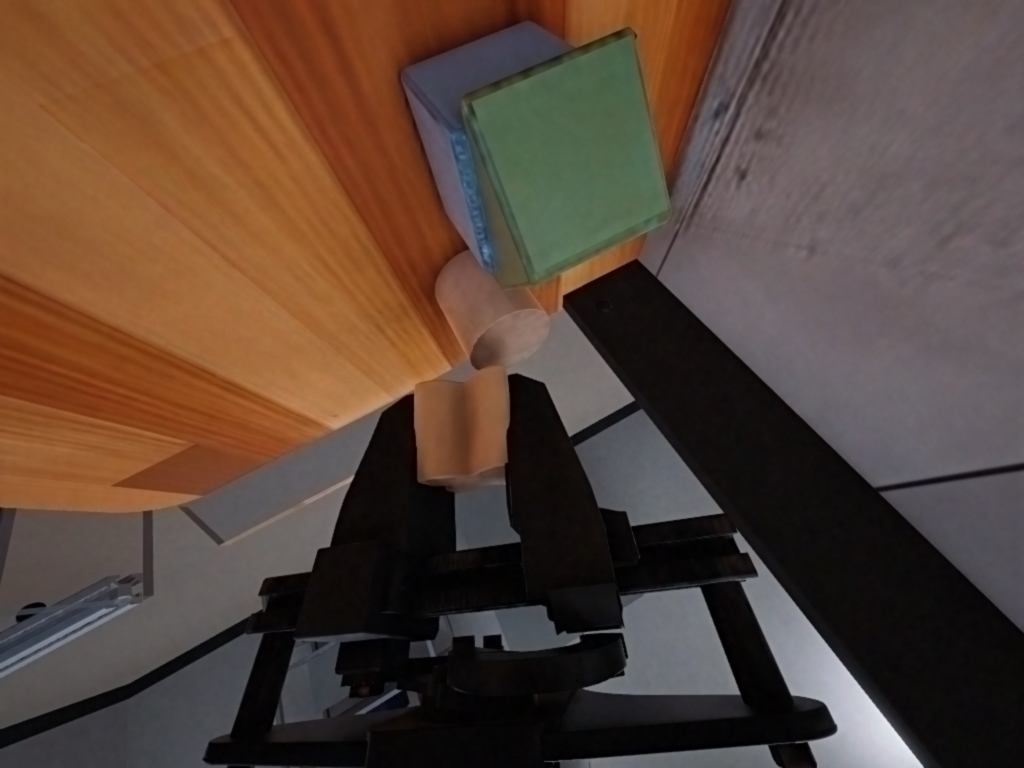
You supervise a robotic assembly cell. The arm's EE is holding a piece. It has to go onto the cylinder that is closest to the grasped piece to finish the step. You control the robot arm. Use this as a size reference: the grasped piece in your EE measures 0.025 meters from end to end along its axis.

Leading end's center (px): [472, 392]
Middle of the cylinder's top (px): [511, 344]
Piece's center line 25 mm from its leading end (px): [479, 480]
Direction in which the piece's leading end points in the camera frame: [-0.12, -0.88, 0.45]
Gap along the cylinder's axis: 0.011 m
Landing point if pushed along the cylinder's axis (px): [458, 364]
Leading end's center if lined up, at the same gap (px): [528, 369]
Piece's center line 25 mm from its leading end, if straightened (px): [512, 469]
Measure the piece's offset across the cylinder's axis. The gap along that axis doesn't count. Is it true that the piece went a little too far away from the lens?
No
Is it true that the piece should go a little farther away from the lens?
Yes
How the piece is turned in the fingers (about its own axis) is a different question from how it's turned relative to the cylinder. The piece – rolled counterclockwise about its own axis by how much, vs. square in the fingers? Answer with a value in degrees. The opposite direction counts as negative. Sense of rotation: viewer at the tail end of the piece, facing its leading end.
0
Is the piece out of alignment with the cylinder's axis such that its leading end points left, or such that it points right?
Right
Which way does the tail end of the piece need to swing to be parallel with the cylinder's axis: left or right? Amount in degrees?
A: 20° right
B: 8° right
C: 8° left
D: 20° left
A
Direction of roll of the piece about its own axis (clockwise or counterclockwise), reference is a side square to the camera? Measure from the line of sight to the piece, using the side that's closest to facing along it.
Counterclockwise
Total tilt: 20°
